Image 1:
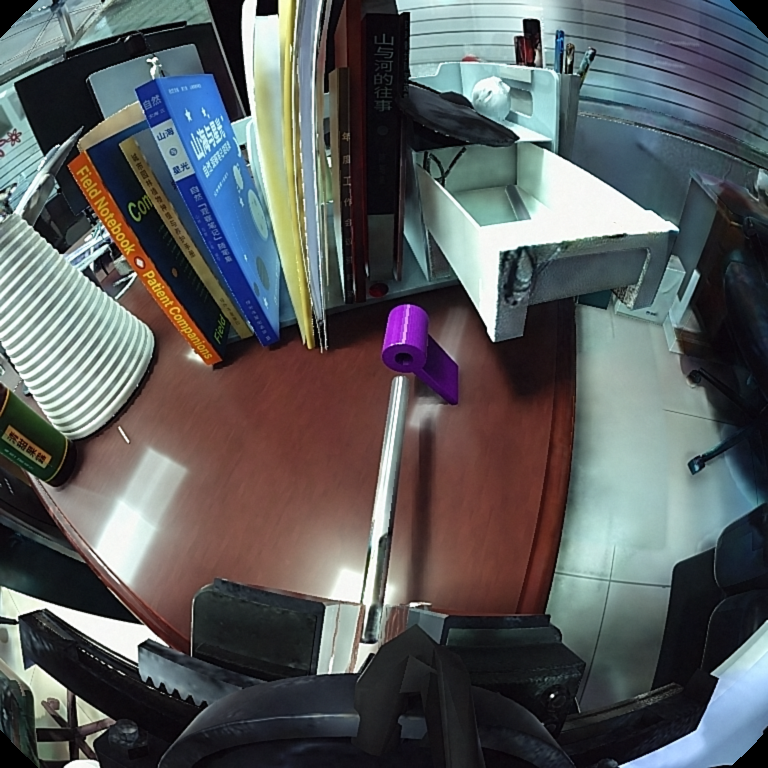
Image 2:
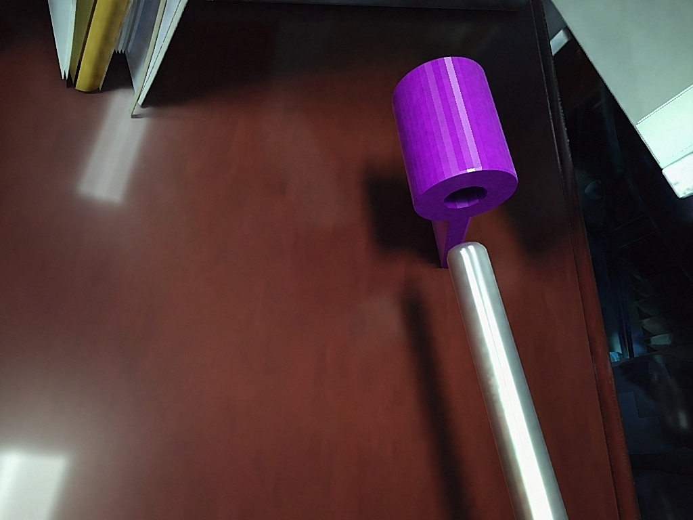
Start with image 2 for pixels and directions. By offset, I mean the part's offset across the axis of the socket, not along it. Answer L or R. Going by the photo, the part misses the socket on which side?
L
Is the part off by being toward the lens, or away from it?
Away from the lens, 2.3 mm.
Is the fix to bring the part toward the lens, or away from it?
Toward the lens, 2.3 mm.
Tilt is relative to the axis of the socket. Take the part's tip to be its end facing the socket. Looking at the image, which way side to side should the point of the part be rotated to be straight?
Right
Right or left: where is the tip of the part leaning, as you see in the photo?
left
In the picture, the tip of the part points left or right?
left
